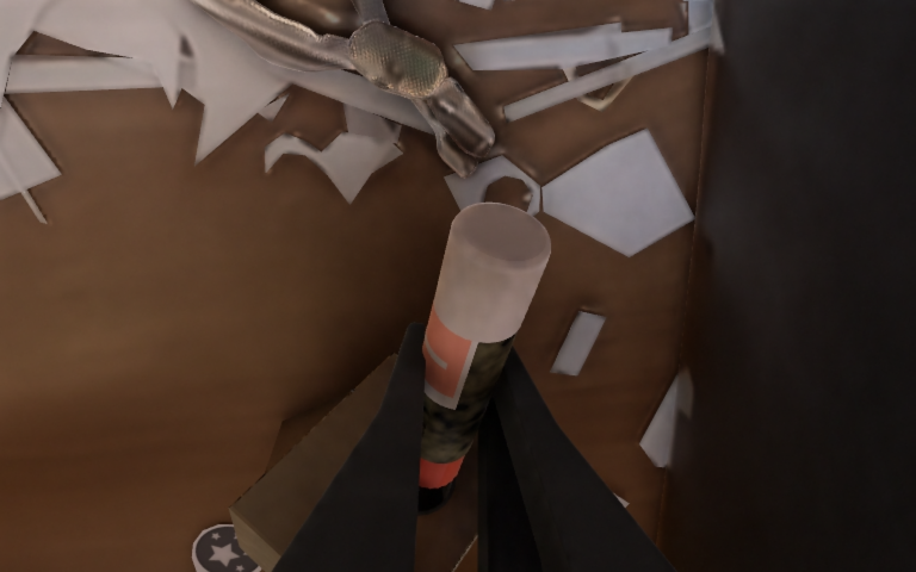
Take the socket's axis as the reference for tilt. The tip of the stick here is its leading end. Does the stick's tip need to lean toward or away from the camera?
It needs to lean away from the camera.

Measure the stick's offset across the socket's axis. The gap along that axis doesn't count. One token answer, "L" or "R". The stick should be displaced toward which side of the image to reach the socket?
L

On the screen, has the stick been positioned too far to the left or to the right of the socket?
It has been positioned too far to the right.

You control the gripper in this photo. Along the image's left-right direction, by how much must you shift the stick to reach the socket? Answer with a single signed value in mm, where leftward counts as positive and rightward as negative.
+2 mm
